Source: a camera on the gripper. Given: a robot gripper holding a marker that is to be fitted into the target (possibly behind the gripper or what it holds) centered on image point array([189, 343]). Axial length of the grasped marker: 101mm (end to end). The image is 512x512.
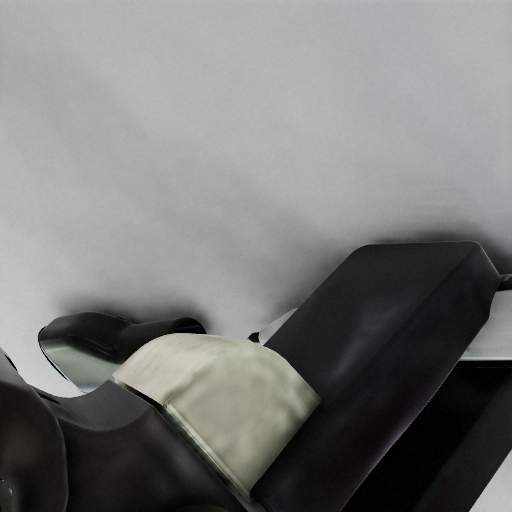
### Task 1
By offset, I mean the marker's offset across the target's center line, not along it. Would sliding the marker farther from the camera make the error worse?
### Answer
Yes
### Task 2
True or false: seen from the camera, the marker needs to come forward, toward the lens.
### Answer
True
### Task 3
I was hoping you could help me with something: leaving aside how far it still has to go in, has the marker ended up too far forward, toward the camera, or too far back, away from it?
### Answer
back
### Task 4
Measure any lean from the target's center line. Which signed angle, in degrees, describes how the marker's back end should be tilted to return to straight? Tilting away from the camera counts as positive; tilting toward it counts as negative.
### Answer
+8°
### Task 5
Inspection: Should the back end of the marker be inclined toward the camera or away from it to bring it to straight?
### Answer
The back end should be inclined 8° away from the camera.
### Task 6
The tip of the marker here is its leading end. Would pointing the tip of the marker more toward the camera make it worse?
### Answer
No
